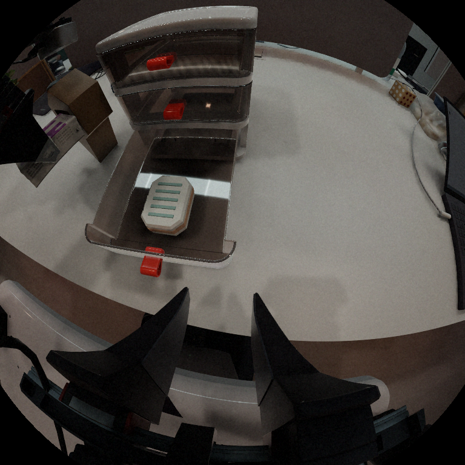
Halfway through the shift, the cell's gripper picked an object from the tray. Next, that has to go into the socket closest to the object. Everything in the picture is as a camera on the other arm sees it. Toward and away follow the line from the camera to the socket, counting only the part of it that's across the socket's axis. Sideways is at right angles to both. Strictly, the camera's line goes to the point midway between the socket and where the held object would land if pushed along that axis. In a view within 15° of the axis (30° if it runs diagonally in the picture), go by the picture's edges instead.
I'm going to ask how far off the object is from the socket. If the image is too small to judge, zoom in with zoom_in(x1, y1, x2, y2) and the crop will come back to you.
zoom_in(0, 80, 120, 200)
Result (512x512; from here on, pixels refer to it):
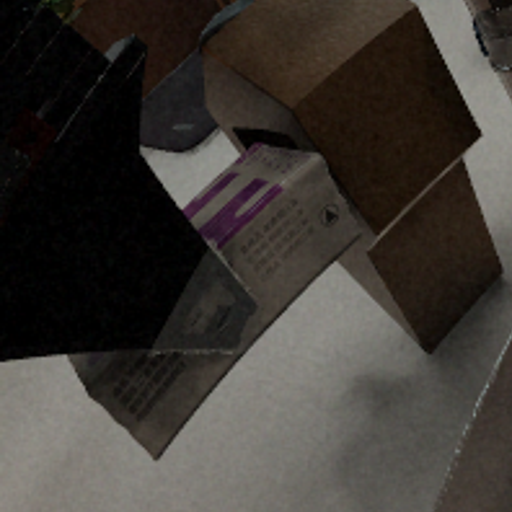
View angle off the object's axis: 75.4°
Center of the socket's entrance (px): [281, 164]
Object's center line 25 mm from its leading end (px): [237, 247]
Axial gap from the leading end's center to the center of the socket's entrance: 1.5 mm
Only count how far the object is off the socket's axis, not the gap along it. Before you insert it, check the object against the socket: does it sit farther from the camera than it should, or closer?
Closer
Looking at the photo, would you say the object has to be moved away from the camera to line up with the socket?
Yes
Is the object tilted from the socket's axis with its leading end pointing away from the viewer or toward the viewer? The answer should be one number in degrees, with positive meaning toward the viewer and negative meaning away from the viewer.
-2.1
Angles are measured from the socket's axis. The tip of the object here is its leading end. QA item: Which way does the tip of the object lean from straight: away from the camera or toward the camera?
The tip leans 2.1° away from the camera.
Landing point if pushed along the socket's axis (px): [311, 178]
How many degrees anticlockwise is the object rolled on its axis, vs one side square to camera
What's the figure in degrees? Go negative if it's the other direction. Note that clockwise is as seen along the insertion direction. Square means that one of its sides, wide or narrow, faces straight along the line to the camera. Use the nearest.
-19.9
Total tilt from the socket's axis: 5.6°
